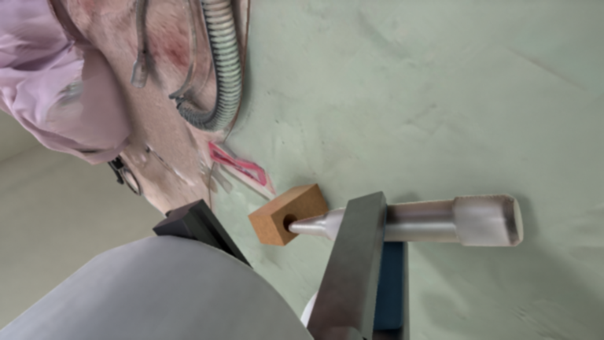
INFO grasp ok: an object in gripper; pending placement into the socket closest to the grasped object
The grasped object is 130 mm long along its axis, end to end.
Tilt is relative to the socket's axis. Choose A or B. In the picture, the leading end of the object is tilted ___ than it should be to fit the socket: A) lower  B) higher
A
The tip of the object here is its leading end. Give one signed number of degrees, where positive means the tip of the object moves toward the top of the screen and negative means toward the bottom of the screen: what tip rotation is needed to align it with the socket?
3
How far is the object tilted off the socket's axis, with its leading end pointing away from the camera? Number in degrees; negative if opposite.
-7
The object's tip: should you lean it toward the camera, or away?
away
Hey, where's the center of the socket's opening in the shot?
(290, 223)
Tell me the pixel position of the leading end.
(291, 227)
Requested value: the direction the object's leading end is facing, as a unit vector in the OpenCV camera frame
[-0.71, 0.16, 0.69]
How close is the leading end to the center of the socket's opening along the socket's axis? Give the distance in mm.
1 mm
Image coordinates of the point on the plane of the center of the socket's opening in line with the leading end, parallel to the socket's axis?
(290, 227)
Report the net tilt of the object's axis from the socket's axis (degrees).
8
